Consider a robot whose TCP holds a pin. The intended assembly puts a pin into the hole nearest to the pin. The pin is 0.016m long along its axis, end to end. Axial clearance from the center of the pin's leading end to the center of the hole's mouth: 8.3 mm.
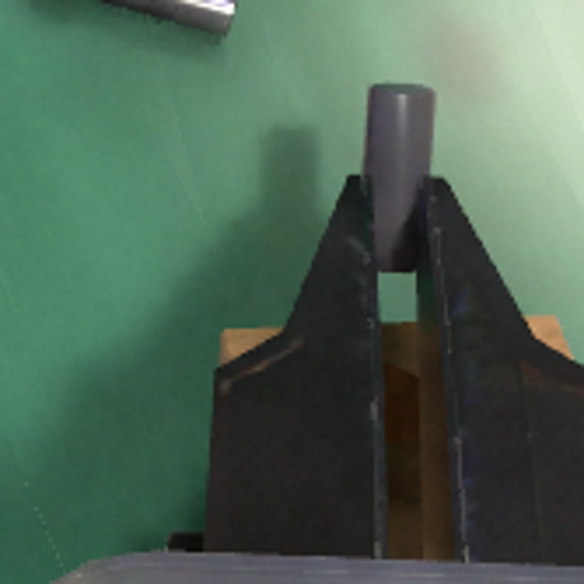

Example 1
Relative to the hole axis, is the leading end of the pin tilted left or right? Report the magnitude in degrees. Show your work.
Leading end at (390, 265)
10 mm back along its center line: (397, 151)
If it were straight, that would be at (400, 165)
The difference has a component of 3.7 px left
At about 11.94 px/mm, that's 3.7 / 11.94 = 0.3 mm
Its tail end leans asin(0.3 / 10) = 2° that way, so its leading end points right
Answer: 2 degrees right
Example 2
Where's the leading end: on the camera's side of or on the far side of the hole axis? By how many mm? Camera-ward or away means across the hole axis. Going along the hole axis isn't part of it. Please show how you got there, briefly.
Leading end at (390, 265), hole at (374, 402)
Gap along the axis ≈ 8.3 mm
Pushed straight in, it lands at (382, 345)
Its miss has a component of 58.3 px away from the camera
Scale that way ≈ 7.15 px/mm
Offset = 58.3 / 7.15 = 8.2 mm
Answer: 8.2 mm to the far side
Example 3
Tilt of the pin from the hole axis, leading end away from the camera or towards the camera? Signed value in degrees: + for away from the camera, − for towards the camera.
-18
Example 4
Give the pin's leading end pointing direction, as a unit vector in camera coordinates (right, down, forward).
[-0.06, 0.99, 0.16]
